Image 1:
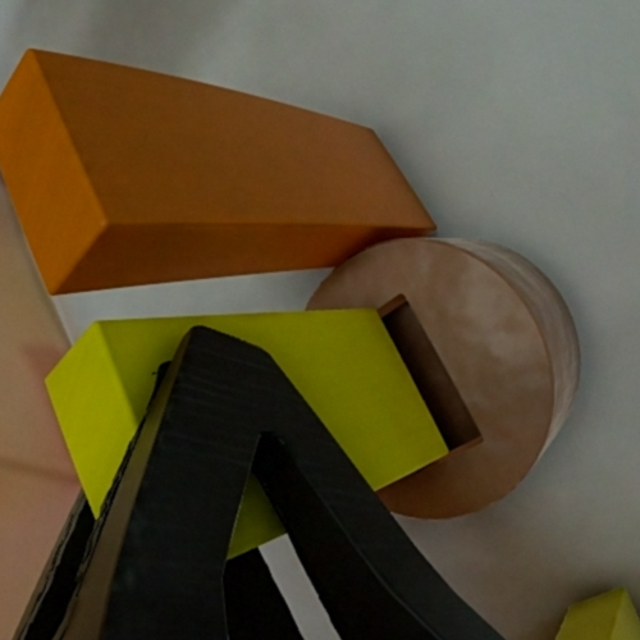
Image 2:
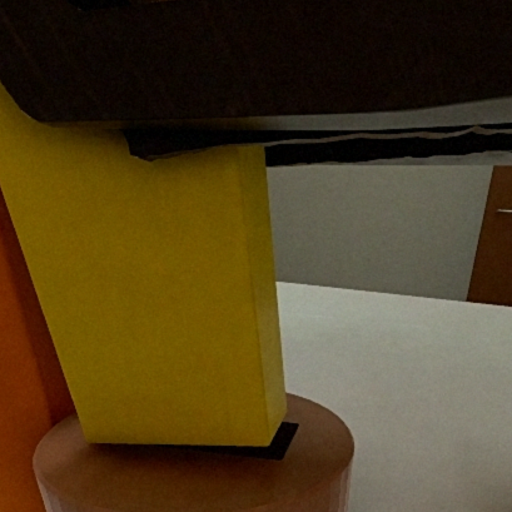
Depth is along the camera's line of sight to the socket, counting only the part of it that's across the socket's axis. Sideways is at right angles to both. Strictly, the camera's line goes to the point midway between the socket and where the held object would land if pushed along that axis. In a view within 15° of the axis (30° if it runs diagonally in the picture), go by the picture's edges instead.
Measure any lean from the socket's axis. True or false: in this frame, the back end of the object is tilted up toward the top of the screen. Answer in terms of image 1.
True

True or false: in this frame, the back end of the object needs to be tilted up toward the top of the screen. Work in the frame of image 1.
False

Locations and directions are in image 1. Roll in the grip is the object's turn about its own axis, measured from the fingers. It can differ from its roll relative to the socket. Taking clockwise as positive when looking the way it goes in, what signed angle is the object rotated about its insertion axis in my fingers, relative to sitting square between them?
6°

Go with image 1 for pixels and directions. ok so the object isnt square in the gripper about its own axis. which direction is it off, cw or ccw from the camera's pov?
cw

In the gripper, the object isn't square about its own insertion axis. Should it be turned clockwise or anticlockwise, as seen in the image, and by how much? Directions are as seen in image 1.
anticlockwise, 6°

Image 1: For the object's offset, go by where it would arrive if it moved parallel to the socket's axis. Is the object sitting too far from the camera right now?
Yes

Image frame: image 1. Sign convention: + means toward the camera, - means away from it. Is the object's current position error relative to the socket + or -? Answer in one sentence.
The error is -.

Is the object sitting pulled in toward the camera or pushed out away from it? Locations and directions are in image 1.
Pushed out away from the camera, 4.6 mm.
